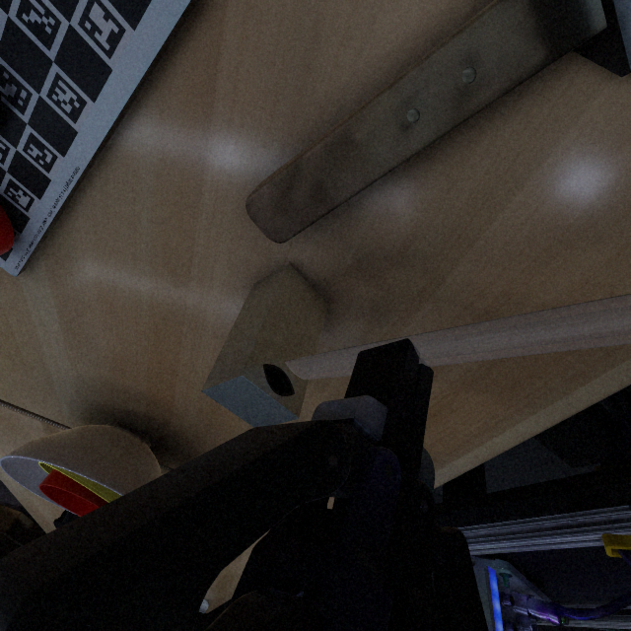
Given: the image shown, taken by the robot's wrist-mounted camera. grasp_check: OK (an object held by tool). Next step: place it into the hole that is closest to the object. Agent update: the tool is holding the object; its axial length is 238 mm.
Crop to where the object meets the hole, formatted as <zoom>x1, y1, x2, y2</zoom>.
<zoom>260, 310, 390, 440</zoom>
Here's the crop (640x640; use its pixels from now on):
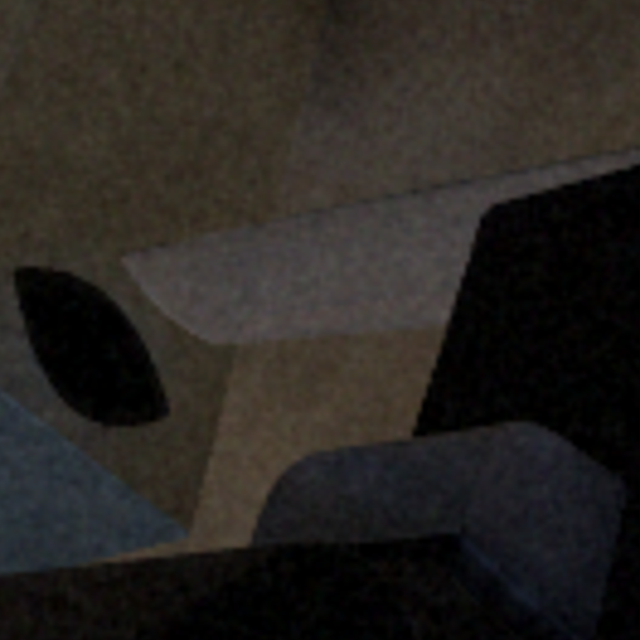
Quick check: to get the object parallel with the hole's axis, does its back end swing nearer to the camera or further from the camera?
Further
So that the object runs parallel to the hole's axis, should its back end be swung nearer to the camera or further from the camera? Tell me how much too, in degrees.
10 deg further
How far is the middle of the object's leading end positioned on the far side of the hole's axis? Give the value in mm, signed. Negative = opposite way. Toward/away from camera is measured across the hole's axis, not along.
8
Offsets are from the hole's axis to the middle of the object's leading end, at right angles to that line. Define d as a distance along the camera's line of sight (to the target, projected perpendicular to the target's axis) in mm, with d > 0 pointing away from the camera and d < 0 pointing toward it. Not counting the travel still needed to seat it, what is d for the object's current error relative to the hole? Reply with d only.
8
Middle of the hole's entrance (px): (91, 351)
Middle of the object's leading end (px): (166, 301)
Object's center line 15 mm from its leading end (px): (272, 285)
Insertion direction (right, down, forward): [-0.75, 0.34, 0.57]
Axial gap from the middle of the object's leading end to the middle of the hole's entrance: 3 mm
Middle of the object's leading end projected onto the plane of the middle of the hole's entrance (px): (142, 309)
